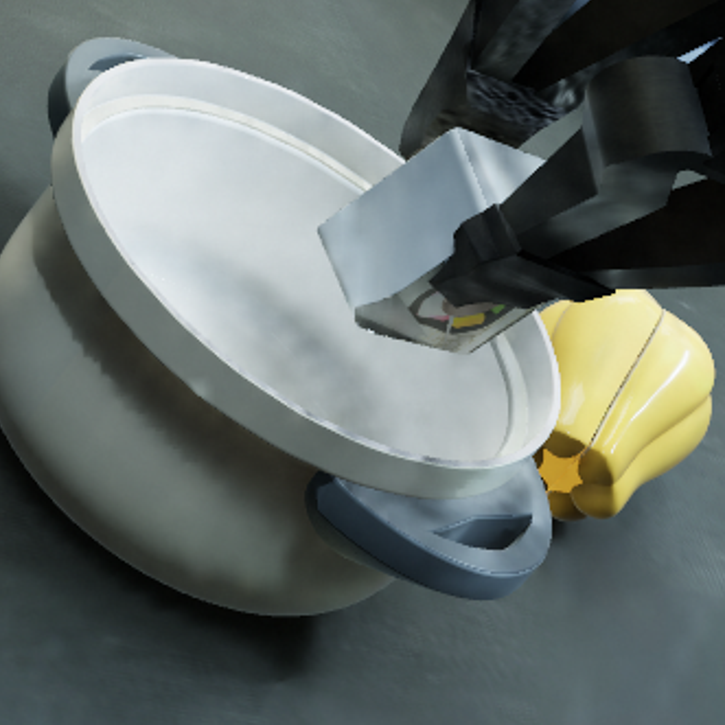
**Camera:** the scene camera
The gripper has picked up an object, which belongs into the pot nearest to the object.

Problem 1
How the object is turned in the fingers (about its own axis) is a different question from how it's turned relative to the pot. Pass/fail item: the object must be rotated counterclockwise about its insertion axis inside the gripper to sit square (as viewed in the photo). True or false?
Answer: False
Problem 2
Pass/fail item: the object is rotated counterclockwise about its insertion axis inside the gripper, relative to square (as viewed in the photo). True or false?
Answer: True
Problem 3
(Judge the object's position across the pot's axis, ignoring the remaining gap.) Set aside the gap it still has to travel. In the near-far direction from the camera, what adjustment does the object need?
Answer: Move it farther from the camera.
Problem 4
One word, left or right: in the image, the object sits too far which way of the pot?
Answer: right
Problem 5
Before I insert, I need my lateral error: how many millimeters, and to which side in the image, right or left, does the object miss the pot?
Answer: 15.6 mm, right
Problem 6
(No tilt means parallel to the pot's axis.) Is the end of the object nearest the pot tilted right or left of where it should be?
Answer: left
